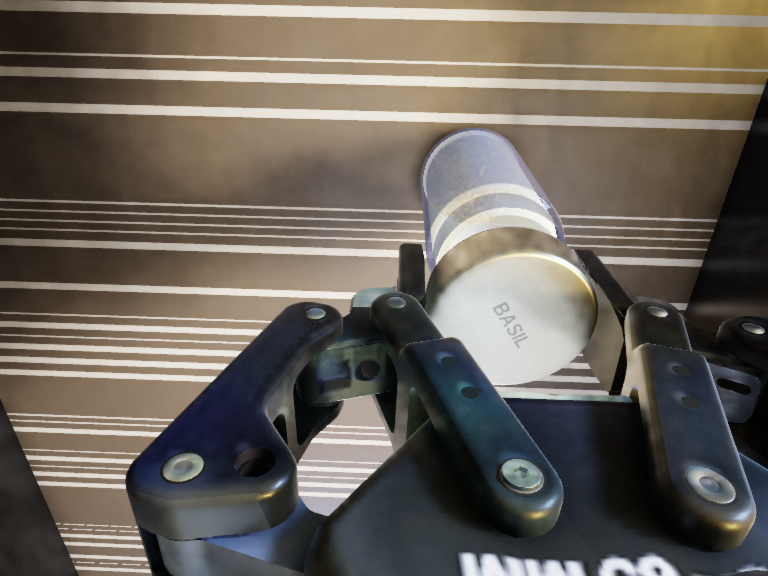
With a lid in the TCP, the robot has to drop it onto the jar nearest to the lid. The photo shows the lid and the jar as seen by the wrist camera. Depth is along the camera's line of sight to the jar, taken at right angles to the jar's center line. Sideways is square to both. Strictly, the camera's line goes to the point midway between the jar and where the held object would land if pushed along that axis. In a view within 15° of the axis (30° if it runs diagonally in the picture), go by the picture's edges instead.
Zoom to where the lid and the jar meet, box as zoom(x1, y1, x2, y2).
zoom(390, 170, 680, 460)
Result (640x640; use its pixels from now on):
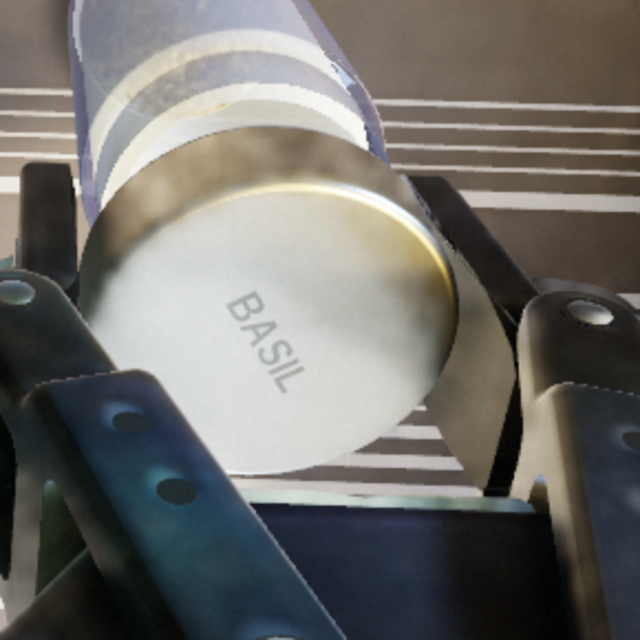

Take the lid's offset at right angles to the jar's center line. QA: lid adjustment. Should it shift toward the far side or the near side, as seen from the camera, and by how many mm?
Near side, 3.0 mm

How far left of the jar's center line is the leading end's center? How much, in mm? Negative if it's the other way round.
1.8

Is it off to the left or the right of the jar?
left

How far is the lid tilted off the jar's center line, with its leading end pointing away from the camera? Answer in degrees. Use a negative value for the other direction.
-4

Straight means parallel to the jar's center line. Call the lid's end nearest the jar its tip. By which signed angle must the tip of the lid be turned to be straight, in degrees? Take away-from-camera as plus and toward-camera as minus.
+4°

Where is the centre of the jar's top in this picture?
(233, 181)

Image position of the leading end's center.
(250, 277)

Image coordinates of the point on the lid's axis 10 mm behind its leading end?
(263, 324)

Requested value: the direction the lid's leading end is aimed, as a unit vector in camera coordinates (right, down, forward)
[0.02, -0.55, 0.83]

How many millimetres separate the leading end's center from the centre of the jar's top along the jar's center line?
21.3 mm

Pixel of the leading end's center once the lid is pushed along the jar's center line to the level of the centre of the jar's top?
(227, 203)

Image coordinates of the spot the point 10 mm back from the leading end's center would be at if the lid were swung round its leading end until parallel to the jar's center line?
(263, 319)

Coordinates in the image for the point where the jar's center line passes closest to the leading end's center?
(257, 254)
